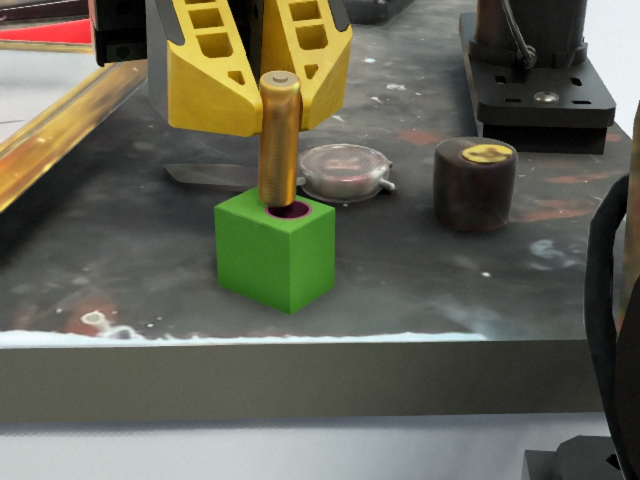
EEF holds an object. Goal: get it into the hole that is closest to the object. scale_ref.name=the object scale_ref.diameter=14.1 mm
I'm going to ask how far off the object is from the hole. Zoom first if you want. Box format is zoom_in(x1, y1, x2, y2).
zoom_in(170, 30, 390, 250)
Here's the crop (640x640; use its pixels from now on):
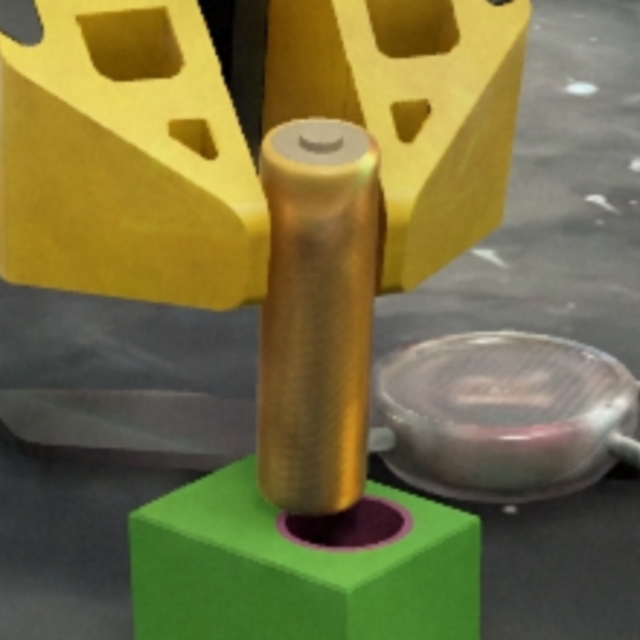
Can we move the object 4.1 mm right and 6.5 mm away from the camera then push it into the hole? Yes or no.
No. That move goes the wrong way. Tilt the object's back end 2.3 degrees left and 9.8 degrees away from the camera, pivoting on its bottom. Move the object 4.1 mm right and 6.5 mm towards the camera. Then guide it straight in.
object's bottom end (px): (311, 487)
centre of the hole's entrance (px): (344, 521)
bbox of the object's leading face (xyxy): [256, 457, 366, 518]
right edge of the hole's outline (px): (404, 521)
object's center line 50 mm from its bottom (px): (321, 135)
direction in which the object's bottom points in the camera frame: [-0.05, 0.80, 0.60]
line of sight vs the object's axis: 56.0 degrees
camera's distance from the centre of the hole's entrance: 34.6 cm
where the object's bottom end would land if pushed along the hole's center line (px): (311, 501)
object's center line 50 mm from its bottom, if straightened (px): (304, 109)
